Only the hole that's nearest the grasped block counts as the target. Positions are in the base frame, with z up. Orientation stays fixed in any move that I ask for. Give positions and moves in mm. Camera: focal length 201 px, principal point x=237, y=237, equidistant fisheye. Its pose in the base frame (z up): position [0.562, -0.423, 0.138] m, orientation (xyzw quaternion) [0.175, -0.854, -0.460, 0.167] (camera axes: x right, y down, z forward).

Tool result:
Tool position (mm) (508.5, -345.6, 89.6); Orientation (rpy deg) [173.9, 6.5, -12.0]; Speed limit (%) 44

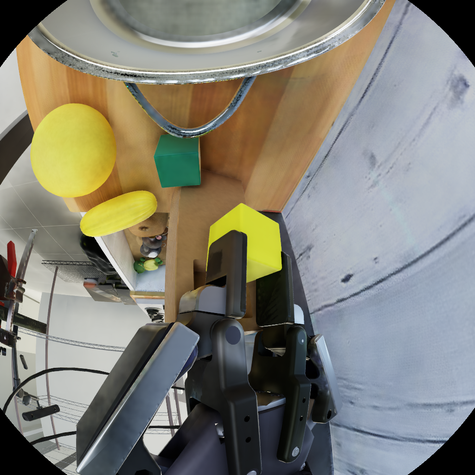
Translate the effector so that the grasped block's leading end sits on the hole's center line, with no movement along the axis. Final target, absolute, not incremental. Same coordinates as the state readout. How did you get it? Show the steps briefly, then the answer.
Now at (508.5, -345.6, 89.6)
Move by (2.3, 0.0, 19.2)
x: 508.5 + 2.3 = 510.8
y: -345.6 + 0.0 = -345.6
z: 89.6 + 19.2 = 108.8
Answer: (510.8, -345.6, 108.8)
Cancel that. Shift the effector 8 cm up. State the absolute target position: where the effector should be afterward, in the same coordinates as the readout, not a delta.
(508.5, -345.6, 169.6)
